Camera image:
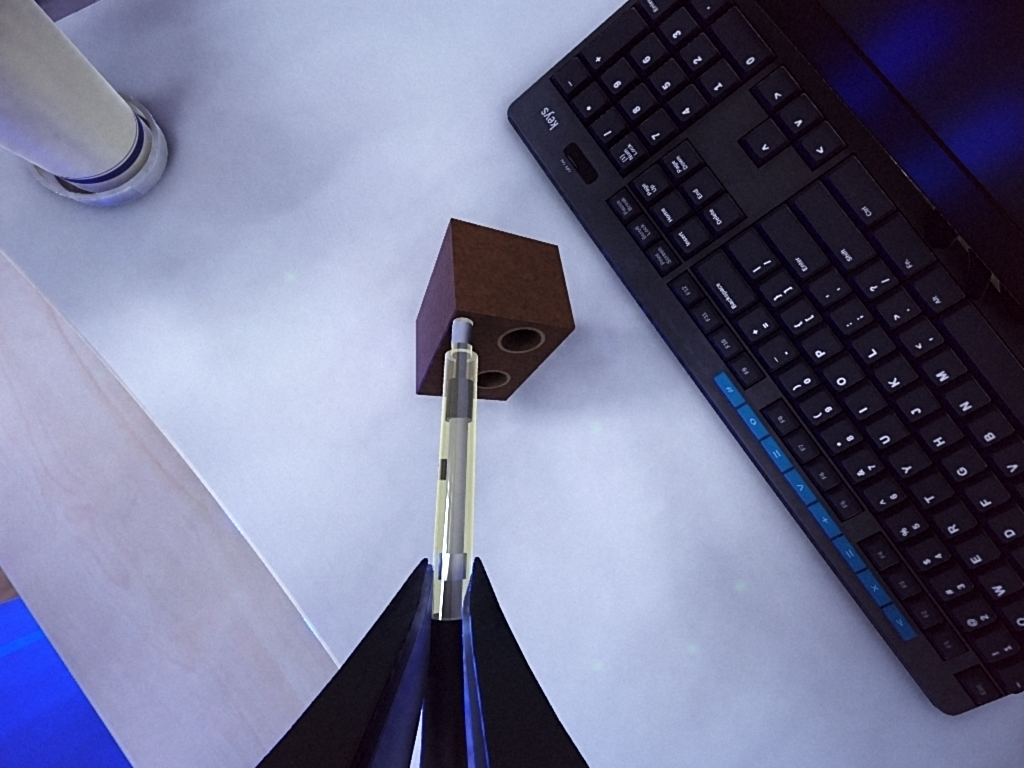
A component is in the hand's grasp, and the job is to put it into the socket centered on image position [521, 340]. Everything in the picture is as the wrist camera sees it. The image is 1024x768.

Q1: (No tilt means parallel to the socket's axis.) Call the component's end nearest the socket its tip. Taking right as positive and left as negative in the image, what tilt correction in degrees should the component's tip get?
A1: -6°
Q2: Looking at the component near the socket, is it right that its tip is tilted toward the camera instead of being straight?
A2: Yes
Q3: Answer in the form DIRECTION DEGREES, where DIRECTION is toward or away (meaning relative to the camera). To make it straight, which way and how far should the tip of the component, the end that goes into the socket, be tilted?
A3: away 4
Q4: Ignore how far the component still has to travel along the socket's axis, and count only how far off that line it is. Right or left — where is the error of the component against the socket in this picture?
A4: Left
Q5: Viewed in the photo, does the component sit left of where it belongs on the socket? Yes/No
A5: Yes
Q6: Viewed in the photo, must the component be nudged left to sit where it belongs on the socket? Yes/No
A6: No
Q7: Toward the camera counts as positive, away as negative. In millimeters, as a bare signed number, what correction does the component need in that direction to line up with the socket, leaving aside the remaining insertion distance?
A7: -17
